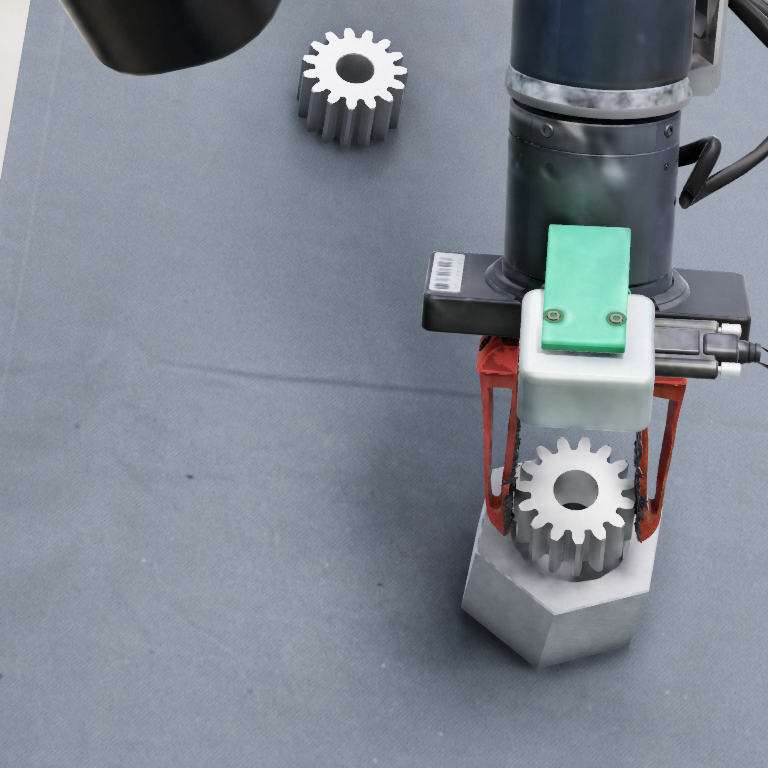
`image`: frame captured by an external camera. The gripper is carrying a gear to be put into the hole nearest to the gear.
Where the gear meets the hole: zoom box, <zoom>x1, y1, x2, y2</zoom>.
<zoom>450, 420, 700, 670</zoom>
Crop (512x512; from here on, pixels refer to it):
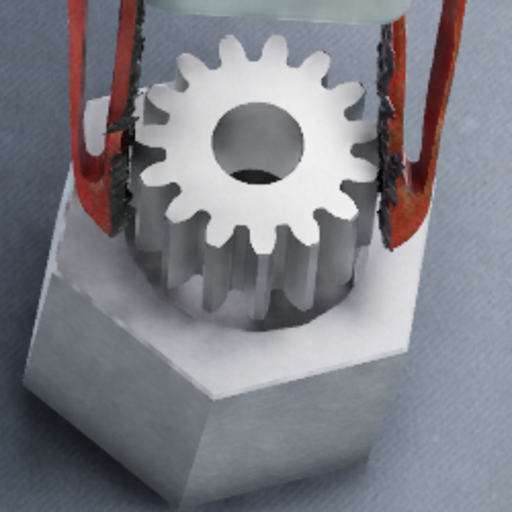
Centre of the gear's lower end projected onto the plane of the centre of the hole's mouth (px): [248, 221]
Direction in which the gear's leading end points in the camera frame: [0.02, 0.48, 0.88]
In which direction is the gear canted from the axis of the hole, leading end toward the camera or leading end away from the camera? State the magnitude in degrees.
Away, 7°
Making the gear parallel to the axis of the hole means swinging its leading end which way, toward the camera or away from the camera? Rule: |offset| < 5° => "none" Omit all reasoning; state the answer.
Toward
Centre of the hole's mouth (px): [246, 223]
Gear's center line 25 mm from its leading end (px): [257, 144]
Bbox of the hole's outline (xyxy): [122, 118, 369, 332]
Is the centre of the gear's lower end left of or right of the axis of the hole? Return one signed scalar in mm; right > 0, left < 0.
0.3
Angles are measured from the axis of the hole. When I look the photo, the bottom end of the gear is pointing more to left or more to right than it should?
right
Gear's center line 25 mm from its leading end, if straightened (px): [276, 132]
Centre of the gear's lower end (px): [252, 209]
